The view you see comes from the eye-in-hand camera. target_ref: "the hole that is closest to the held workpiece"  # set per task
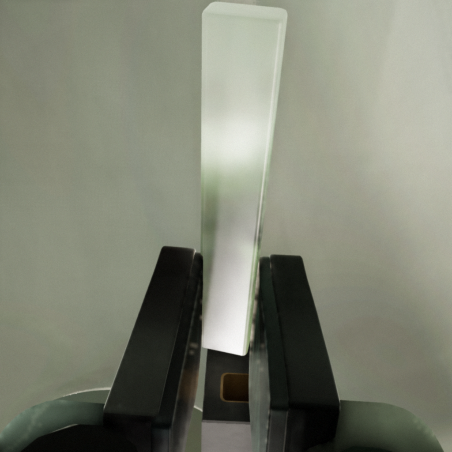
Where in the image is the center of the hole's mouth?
(249, 387)
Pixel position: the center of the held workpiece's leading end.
(225, 342)
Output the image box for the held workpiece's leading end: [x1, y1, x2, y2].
[198, 327, 251, 358]
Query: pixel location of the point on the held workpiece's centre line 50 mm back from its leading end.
(240, 96)
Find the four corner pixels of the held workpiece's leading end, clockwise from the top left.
(205, 327), (251, 337), (246, 358), (198, 348)
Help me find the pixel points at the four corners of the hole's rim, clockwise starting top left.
(223, 373), (274, 376), (276, 402), (222, 400)
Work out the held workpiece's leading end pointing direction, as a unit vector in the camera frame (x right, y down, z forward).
[-0.04, 0.77, 0.63]
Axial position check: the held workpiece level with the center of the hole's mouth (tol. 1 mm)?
no
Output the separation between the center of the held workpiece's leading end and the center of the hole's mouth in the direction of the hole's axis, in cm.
1.29 cm
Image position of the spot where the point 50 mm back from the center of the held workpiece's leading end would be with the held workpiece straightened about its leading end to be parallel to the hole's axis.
(237, 82)
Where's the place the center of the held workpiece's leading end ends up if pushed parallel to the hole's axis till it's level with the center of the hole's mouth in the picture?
(223, 385)
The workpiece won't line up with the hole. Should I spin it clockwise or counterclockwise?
Spin it 11° counterclockwise.
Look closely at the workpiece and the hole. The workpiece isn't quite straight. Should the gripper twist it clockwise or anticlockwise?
anticlockwise
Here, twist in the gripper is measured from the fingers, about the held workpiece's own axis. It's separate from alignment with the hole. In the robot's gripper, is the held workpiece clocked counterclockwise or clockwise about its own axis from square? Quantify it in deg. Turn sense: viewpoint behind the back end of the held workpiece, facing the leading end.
clockwise, 11°
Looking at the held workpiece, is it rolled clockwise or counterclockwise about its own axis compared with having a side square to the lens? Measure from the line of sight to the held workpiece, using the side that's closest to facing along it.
clockwise
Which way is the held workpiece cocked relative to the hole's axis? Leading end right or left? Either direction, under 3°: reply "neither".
neither
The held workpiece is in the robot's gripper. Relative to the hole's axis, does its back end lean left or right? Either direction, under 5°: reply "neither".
neither
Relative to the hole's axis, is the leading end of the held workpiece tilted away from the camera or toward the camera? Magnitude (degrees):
away, 6°
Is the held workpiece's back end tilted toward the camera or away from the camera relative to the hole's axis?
toward
